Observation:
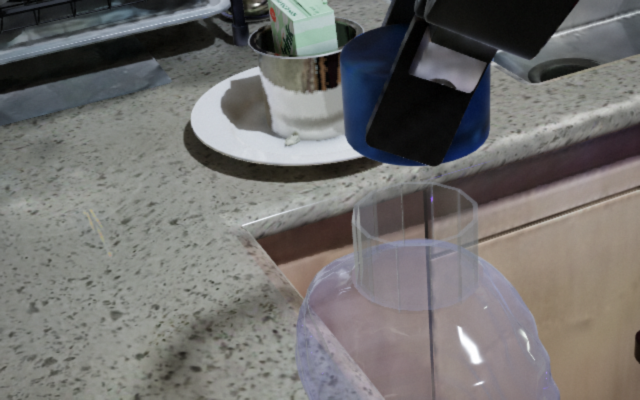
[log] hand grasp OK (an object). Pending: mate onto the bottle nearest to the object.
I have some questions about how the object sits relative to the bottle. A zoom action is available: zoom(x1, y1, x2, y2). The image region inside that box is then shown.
zoom(300, 50, 500, 250)
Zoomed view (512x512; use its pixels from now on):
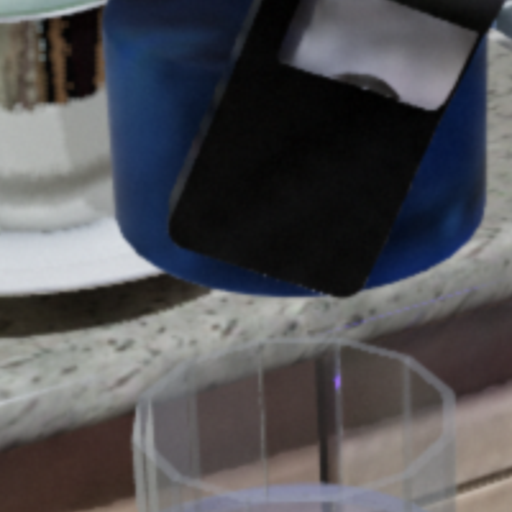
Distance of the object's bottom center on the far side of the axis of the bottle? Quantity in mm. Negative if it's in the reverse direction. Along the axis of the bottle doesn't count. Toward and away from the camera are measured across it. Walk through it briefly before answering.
Bottom at [299, 213], bottle at [292, 415]
Gap along the axis ≈ 14.9 mm
Pushed straight on, it lands at [304, 328]
Its miss has a component of 87.3 px farther from the camera
Scale that way ≈ 4.41 px/mm
Offset = 87.3 / 4.41 = 19.8 mm
Answer: 19.8
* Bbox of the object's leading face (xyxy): [116, 131, 484, 304]
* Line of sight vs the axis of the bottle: 59 degrees
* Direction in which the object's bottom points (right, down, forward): [0.07, 0.85, 0.52]
